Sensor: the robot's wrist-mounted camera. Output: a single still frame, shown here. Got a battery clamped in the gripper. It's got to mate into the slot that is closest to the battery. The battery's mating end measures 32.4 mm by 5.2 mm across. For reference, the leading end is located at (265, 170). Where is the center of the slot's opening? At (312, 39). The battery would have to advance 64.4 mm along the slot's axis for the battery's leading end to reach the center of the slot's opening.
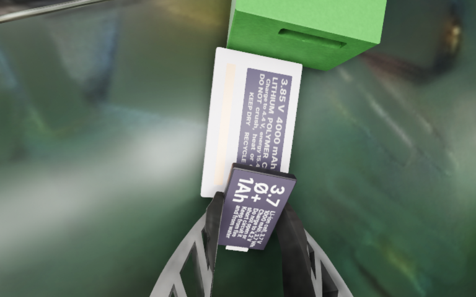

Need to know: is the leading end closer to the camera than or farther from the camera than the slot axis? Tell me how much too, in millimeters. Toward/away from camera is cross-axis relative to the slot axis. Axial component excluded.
closer, 6.7 mm

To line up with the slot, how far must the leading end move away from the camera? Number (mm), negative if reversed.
6.7

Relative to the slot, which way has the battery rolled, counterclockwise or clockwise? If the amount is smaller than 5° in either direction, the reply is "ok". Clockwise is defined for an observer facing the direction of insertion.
ok

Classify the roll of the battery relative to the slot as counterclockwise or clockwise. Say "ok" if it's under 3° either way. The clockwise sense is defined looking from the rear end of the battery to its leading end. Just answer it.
ok

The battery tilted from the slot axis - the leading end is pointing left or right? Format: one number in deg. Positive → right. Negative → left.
13

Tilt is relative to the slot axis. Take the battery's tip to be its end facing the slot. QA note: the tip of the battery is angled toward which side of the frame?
Right

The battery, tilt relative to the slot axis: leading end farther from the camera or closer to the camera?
closer

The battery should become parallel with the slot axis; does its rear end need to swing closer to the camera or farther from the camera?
closer

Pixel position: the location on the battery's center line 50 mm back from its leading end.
(238, 241)

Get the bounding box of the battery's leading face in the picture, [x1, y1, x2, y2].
[232, 161, 298, 180]

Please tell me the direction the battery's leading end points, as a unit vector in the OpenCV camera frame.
[0.26, -0.88, -0.40]

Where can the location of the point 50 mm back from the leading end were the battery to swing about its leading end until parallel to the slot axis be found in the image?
(252, 271)

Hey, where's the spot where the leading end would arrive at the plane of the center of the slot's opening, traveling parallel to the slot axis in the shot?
(283, 31)

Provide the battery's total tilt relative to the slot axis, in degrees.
22°
